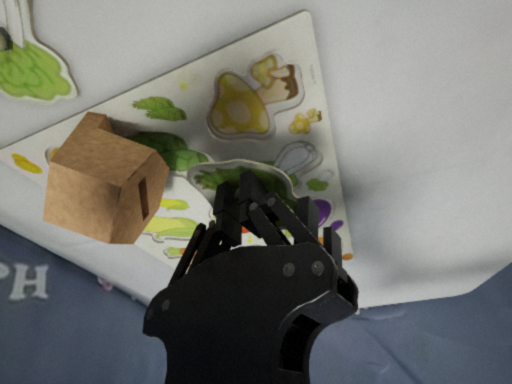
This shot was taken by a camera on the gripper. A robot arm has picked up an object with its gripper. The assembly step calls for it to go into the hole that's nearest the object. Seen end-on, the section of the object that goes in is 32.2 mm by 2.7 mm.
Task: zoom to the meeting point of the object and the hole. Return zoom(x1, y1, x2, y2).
zoom(80, 40, 280, 240)
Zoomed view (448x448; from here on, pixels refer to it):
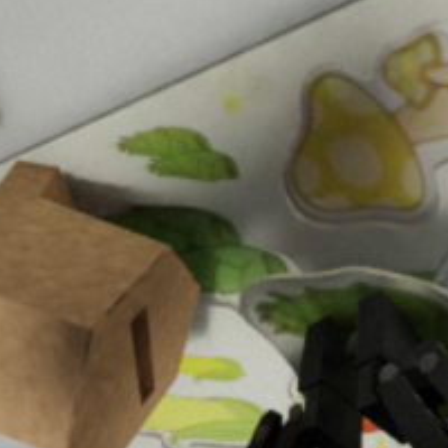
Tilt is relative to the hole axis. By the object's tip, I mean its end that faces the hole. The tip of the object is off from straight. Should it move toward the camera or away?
toward
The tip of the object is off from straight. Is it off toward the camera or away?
away
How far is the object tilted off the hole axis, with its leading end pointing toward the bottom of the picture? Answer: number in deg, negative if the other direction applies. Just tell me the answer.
-1.4
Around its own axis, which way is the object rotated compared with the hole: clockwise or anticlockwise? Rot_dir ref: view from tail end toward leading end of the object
Clockwise
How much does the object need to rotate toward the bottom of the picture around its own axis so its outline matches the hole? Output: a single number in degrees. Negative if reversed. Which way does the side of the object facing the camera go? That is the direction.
14.1
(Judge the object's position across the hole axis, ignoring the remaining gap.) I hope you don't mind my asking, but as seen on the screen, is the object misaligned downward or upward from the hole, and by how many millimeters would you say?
Upward, 24.8 mm
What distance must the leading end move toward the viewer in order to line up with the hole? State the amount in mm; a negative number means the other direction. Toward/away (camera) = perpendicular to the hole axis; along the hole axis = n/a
-4.7
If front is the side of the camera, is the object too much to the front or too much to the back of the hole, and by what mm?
Too much to the front, 4.7 mm.
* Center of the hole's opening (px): [144, 359]
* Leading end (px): [241, 297]
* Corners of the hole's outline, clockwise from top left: [146, 304], [155, 388], [141, 406], [130, 322]
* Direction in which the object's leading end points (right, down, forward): [-0.93, -0.37, 0.02]
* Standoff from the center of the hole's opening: 19.5 mm
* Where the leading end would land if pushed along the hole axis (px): [173, 272]
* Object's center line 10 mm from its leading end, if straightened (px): [275, 310]
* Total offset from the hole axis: 25.3 mm
